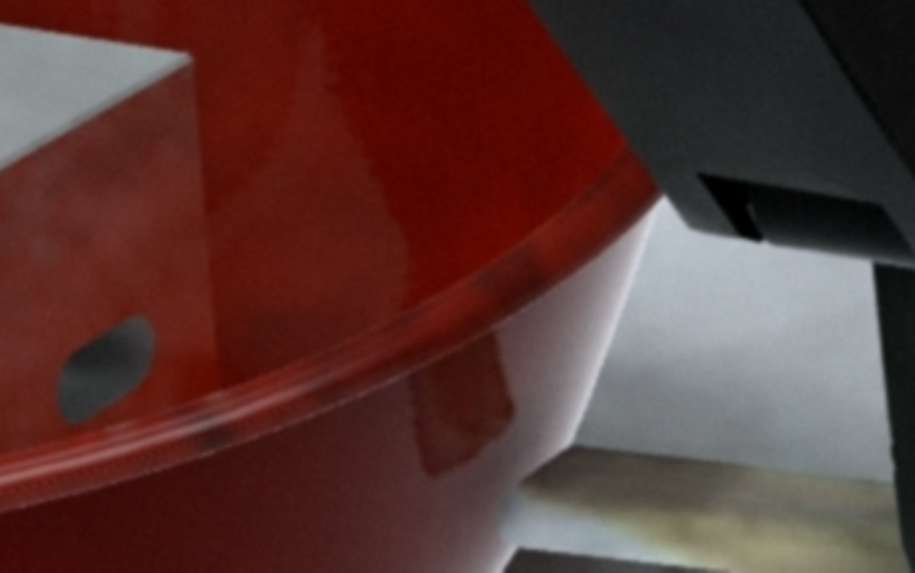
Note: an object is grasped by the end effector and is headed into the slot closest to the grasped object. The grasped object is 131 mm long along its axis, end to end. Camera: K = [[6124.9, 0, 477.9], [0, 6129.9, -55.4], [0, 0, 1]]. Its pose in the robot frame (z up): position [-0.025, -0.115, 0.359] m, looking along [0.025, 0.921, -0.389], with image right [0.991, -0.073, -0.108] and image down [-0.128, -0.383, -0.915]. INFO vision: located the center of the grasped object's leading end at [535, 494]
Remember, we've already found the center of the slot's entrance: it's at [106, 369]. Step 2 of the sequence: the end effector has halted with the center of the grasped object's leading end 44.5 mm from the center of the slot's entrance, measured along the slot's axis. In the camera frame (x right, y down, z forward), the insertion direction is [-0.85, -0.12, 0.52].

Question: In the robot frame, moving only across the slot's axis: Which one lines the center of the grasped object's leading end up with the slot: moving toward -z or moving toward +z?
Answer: +z
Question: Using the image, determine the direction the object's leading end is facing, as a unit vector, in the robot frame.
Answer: [-0.81, 0.58, -0.08]
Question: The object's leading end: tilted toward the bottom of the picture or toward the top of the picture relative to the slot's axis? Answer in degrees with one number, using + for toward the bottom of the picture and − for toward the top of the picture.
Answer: 4
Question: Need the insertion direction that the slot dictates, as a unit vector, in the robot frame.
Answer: [-0.81, 0.58, 0.00]
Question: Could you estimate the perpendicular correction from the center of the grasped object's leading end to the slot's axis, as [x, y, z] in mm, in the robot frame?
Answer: [1.0, 1.4, 3.0]
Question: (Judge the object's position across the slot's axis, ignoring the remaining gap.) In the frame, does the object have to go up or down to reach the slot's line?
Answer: It has to go up in the frame.
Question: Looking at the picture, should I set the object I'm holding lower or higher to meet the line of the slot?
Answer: higher
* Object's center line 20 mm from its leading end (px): [741, 516]
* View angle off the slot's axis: 56°
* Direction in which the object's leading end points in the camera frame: [-0.84, -0.04, 0.54]
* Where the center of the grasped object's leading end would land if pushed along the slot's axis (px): [99, 409]
